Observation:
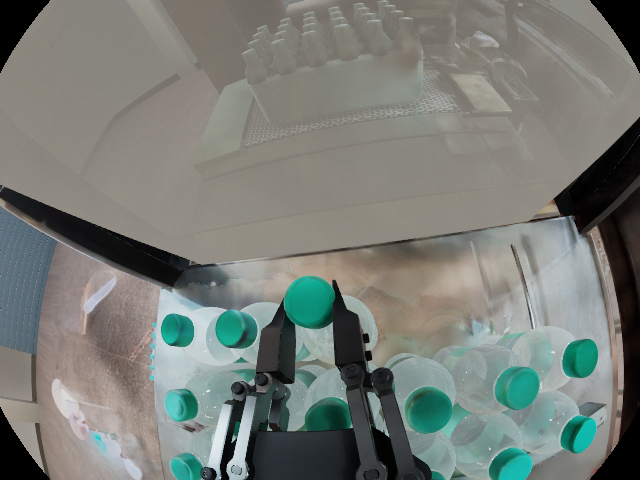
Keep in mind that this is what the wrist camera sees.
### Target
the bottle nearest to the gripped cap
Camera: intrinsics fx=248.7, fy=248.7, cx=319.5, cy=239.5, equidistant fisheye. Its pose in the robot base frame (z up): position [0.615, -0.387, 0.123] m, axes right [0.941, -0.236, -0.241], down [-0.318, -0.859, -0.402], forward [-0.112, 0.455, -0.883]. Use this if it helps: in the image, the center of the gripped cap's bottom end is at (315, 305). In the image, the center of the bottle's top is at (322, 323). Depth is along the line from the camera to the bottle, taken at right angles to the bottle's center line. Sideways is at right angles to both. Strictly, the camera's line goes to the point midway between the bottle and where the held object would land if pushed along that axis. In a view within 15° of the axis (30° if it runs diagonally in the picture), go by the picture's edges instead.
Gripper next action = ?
Shift the gripped cap 9 mm toward the bottom of the picture and 5 mm to the near side. Then guide it straight on.

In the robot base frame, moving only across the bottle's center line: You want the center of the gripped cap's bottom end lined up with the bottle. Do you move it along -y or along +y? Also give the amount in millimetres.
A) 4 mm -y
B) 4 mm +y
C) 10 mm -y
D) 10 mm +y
C

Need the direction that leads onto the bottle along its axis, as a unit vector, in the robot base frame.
[0.00, 0.00, -1.00]

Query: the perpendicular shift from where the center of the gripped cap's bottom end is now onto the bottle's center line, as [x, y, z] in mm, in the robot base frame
[-2.2, -10.4, 0.0]

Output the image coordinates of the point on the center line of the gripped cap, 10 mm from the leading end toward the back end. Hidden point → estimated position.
(311, 302)

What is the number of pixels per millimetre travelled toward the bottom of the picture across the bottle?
1.5

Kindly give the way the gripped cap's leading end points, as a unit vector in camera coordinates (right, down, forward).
[0.24, 0.39, 0.89]

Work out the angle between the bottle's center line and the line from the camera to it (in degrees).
14

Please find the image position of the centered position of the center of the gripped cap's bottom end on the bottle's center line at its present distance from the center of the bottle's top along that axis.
(316, 321)

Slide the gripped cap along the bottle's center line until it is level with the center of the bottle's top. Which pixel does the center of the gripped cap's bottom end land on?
(321, 308)
